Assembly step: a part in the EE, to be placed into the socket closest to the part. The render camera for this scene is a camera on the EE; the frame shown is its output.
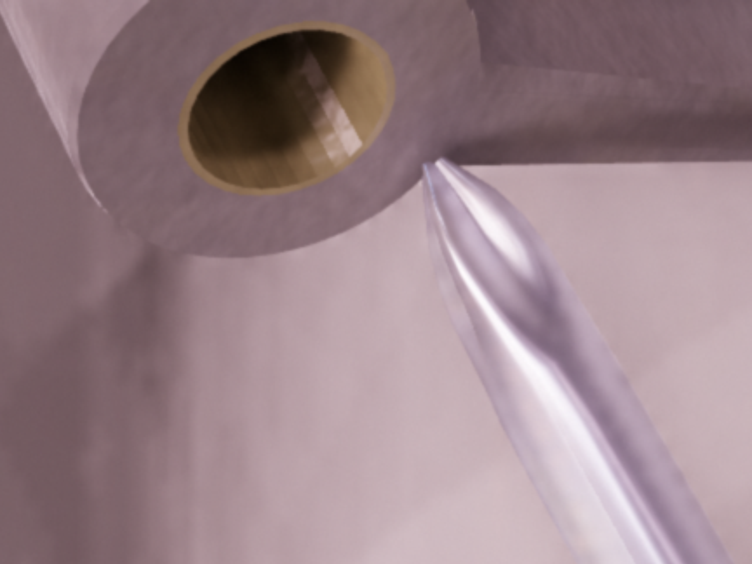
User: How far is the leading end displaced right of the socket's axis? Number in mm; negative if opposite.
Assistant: 4.4

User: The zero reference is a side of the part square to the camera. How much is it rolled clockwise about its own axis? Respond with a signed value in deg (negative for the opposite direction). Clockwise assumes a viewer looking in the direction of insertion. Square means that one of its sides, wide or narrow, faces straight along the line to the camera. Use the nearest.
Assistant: 21

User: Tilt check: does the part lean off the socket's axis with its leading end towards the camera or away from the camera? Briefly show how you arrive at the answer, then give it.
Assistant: If it were straight, the part would be seen about 54° from end-on
It's seen about 57° from end-on
Its back end leans 57 - 54 = 3° away from the camera, so its leading end points towards the camera
Final answer: Towards

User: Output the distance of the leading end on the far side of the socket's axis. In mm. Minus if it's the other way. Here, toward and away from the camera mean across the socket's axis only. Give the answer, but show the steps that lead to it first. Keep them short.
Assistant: Leading end at [433, 168], socket at [290, 113]
Gap along the axis ≈ 0.8 mm
Pushed straight in, it lands at [426, 155]
Its miss has a component of 100.8 px away from the camera
Scale that way ≈ 15.07 px/mm
Offset = 100.8 / 15.07 = 6.7 mm
Final answer: 6.7

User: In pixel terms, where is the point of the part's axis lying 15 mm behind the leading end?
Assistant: [581, 429]

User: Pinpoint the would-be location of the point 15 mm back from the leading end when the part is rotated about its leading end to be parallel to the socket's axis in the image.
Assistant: [577, 422]

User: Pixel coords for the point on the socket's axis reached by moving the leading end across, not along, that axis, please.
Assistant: [298, 127]

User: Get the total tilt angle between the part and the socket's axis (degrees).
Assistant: 3
